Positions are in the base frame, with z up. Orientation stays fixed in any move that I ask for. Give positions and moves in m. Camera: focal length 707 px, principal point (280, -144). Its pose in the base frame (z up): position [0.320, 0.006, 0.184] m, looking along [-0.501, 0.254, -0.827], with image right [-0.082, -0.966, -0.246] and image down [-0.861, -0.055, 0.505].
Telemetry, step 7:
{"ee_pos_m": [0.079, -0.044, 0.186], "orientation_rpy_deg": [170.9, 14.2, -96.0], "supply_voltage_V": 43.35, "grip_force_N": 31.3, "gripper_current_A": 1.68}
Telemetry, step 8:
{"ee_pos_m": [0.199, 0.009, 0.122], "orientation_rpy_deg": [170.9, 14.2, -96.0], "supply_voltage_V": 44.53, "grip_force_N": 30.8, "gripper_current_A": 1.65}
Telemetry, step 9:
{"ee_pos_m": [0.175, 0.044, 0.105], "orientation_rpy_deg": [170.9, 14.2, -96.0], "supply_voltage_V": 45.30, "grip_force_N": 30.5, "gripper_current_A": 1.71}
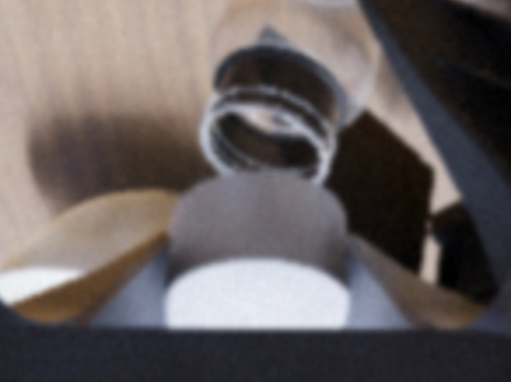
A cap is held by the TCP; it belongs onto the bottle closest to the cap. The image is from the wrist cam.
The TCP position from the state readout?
[0.175, 0.044, 0.105]

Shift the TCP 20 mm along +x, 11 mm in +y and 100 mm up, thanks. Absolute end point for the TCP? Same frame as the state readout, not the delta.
[0.195, 0.055, 0.205]

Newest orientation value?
[170.9, 14.2, -96.0]
